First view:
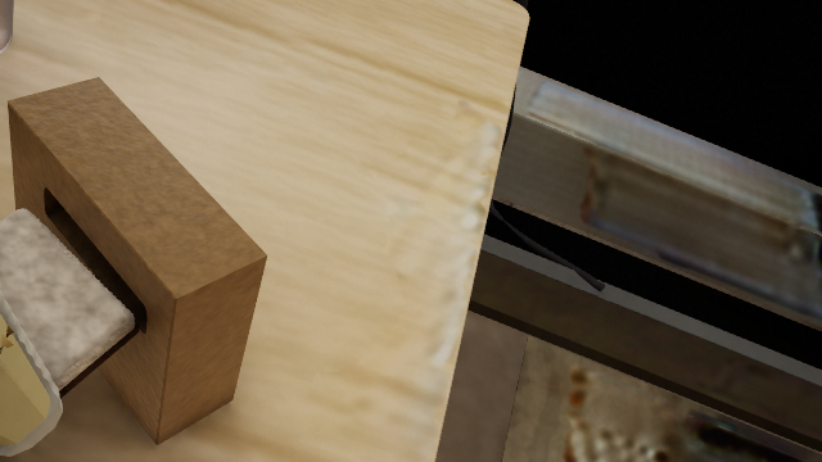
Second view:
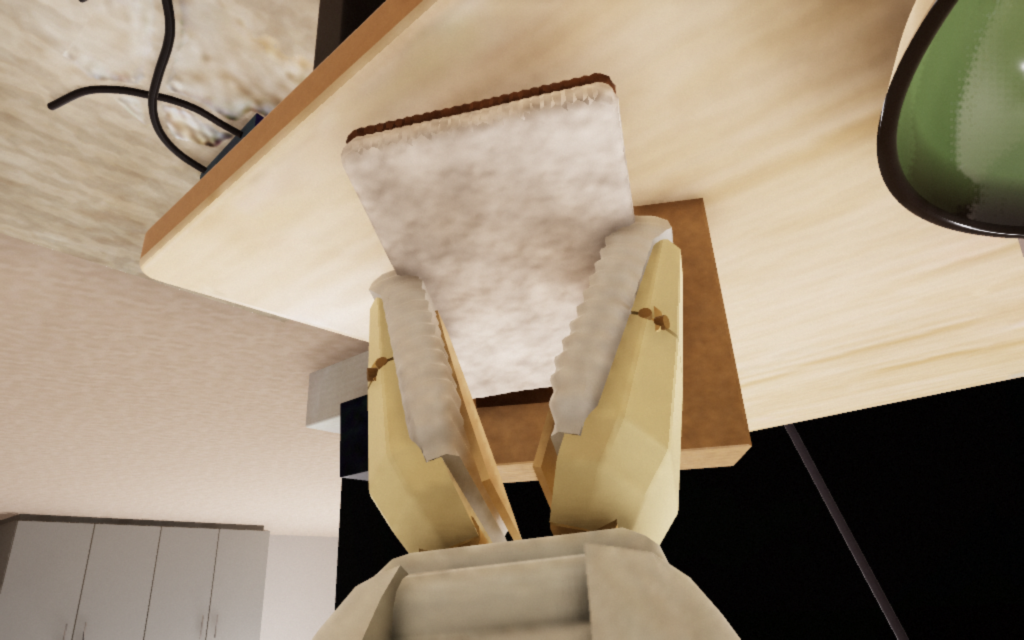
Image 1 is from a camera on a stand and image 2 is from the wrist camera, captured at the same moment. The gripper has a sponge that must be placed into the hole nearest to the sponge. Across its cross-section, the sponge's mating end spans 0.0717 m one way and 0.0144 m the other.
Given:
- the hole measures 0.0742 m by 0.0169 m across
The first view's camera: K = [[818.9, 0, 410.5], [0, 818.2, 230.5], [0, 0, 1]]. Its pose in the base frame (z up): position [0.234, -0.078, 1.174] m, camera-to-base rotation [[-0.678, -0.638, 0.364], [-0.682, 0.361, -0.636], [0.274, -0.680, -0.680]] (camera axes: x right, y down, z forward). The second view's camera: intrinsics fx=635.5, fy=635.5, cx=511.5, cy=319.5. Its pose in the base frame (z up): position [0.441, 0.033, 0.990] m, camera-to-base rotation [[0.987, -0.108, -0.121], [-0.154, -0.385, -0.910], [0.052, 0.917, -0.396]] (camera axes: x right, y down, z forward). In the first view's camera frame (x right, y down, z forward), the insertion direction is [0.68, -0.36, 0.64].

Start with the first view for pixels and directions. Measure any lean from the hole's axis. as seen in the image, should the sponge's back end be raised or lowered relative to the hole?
it should be raised.

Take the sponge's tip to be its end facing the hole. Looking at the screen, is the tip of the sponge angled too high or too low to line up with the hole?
Too high

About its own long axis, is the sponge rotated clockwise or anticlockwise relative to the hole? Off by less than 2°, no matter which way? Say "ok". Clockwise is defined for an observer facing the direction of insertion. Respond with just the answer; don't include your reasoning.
ok

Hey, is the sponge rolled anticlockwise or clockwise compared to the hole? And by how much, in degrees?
anticlockwise, 1°

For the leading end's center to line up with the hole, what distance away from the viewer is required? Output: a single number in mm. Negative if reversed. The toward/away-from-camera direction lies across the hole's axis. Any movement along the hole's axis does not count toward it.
0.1

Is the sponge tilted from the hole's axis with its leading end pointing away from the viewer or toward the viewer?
toward

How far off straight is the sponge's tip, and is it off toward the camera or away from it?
15°, toward the camera
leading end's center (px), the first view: (83, 263)
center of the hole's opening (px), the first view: (93, 258)
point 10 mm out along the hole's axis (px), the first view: (69, 268)
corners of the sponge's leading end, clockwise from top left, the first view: (24, 203), (133, 311), (144, 325), (38, 220)
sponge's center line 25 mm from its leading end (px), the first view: (28, 307)
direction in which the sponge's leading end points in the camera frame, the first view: [0.68, -0.64, 0.37]
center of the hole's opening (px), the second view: (556, 379)
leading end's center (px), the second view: (554, 375)
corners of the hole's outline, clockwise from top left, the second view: (457, 367), (654, 347), (661, 392), (458, 410)
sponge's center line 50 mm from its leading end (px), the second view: (522, 274)
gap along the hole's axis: 4.3 mm
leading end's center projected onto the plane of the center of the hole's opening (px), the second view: (555, 379)
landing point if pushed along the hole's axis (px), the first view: (93, 259)
